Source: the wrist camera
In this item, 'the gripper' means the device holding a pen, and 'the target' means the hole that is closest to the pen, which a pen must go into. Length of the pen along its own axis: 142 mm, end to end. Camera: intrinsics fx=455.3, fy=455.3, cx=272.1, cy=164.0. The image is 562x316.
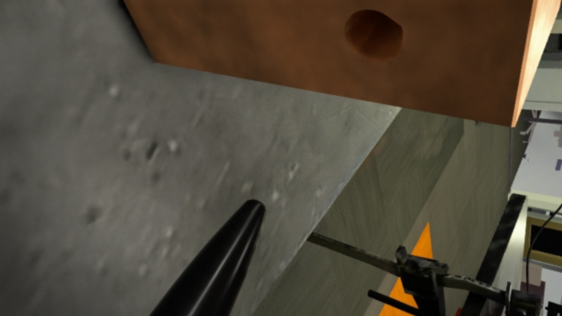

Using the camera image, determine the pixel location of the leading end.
(257, 205)

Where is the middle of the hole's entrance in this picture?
(373, 37)

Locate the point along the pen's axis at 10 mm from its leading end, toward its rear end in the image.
(225, 259)

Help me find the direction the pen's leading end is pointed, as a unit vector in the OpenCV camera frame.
[0.45, -0.73, 0.52]

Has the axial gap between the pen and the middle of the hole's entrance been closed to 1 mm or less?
no

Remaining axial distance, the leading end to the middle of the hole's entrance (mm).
34.5 mm

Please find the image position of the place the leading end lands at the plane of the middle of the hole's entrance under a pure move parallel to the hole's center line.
(352, 71)

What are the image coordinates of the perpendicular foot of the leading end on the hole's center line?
(272, 180)

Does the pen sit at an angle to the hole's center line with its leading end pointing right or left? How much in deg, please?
4° left

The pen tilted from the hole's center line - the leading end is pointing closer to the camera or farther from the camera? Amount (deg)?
2° farther

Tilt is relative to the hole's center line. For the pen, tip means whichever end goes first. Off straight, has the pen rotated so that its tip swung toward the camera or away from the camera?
Away from the camera

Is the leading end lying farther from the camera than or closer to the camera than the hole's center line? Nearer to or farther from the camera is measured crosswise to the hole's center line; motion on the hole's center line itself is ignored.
farther

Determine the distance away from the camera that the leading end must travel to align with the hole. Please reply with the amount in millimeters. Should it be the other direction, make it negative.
-9.7
